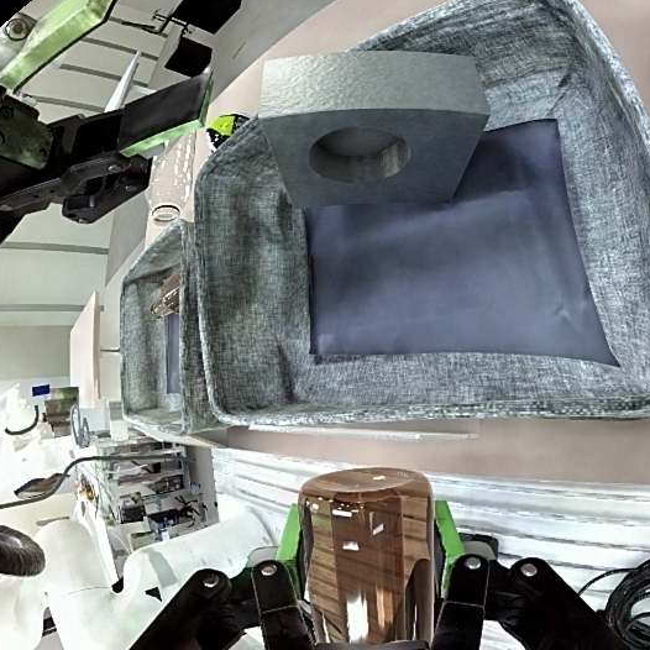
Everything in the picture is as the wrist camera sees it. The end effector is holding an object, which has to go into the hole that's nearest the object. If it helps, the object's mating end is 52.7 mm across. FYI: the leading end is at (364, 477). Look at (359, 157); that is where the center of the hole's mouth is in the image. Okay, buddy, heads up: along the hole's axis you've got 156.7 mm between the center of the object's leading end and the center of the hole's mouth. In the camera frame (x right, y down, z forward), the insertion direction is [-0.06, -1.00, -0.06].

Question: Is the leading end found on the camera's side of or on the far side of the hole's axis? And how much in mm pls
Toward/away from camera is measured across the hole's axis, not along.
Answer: 30 mm to the camera's side
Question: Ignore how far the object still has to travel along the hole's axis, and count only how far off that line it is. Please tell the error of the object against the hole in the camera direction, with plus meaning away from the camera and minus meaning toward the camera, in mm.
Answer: -30 mm
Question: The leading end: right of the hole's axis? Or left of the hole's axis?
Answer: Left
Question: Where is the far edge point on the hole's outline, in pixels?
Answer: (360, 182)
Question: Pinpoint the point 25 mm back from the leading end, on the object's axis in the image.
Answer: (368, 538)
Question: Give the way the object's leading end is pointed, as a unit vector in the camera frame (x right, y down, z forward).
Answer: [-0.07, -1.00, -0.04]
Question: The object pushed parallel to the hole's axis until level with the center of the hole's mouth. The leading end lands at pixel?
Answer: (343, 121)
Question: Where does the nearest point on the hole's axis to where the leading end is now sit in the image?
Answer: (378, 461)
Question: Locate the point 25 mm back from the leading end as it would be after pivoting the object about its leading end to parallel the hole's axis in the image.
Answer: (367, 538)
